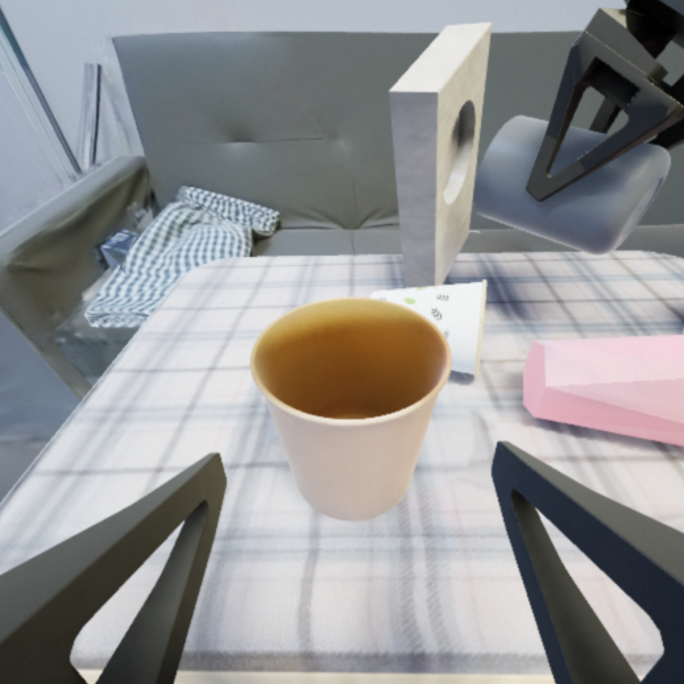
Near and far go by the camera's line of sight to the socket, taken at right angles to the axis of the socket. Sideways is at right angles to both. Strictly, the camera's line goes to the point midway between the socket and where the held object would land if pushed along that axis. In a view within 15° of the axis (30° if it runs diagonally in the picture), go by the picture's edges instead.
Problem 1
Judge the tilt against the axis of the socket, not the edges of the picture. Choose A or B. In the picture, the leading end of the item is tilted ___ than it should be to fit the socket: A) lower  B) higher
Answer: B
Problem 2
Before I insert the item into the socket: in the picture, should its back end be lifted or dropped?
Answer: Lifted
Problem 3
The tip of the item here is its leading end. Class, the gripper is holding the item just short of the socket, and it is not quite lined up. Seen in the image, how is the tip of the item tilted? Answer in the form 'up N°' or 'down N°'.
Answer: up 8°
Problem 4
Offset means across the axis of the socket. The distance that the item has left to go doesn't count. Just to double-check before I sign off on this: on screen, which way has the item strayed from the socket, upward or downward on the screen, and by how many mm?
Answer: Downward, 7.0 mm
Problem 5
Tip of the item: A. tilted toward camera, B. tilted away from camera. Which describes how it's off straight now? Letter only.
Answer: B
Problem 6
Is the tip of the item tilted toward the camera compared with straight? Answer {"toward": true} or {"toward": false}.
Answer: {"toward": false}
